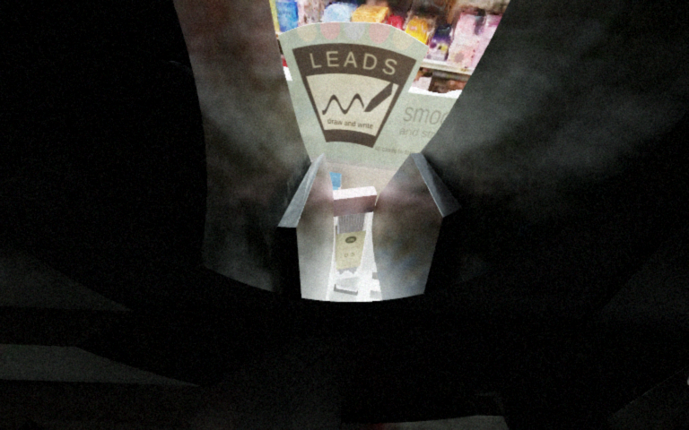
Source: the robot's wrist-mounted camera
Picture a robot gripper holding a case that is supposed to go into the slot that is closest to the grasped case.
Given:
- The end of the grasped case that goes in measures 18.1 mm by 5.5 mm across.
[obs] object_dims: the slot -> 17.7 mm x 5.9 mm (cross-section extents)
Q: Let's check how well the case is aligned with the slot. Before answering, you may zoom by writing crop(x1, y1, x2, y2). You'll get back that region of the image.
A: crop(280, 220, 390, 330)
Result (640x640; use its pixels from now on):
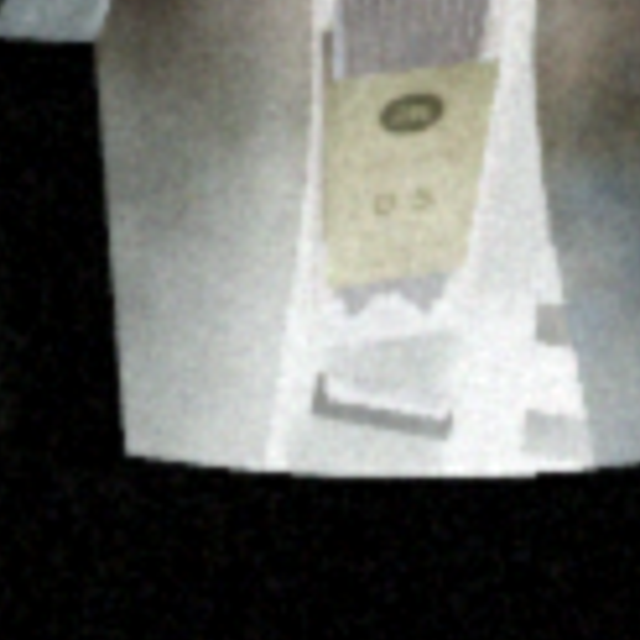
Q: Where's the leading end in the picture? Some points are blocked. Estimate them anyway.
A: (385, 317)
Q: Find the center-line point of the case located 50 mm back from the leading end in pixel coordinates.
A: (409, 42)
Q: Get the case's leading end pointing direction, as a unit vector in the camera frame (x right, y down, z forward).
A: [-0.03, 0.63, 0.78]
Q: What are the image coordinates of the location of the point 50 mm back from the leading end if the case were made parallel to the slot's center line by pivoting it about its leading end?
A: (401, 72)
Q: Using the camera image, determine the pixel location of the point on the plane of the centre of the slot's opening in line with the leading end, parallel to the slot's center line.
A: (380, 404)
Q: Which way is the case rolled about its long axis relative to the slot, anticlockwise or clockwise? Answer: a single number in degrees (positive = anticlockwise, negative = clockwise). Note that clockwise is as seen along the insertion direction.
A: 20
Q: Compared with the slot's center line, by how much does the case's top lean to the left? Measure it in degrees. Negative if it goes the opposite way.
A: -1
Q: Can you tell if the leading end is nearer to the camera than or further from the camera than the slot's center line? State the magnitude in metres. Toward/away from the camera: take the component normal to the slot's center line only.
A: Further, 0.0002 m
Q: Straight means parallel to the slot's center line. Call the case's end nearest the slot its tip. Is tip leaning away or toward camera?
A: toward
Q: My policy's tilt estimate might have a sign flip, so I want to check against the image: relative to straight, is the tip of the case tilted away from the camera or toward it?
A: The tip is tilted toward the camera.
